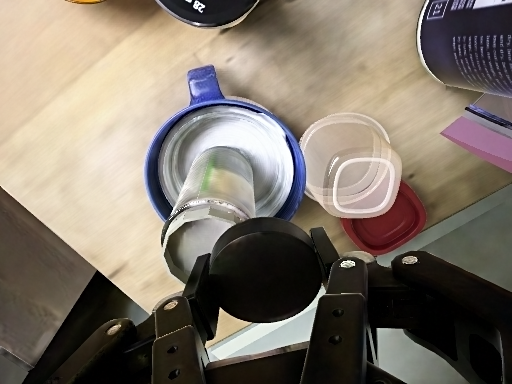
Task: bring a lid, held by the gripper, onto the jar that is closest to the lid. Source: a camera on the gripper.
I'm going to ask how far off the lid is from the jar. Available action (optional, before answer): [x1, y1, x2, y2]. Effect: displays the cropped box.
[130, 84, 430, 384]
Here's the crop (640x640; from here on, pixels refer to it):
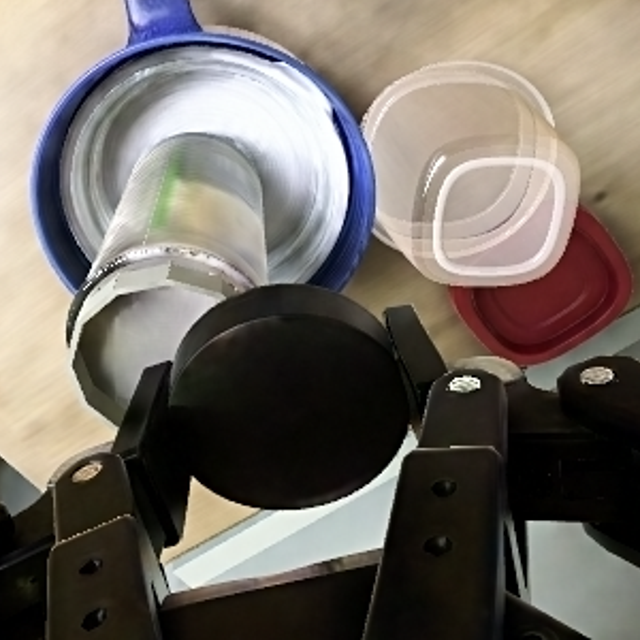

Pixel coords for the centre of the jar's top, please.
(167, 367)

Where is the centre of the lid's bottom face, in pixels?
(286, 383)

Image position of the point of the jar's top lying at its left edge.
(65, 366)

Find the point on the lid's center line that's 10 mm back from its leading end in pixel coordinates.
(289, 413)

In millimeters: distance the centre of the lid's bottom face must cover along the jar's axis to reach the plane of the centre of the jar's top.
2.9 mm

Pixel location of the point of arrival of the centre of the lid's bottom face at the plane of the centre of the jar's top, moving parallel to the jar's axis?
(285, 375)

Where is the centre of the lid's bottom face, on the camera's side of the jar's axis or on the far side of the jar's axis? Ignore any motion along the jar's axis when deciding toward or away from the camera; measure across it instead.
far side

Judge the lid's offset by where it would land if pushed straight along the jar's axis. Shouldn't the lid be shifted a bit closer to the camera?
Yes

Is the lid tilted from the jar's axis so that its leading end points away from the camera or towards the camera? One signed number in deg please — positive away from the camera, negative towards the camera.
+1
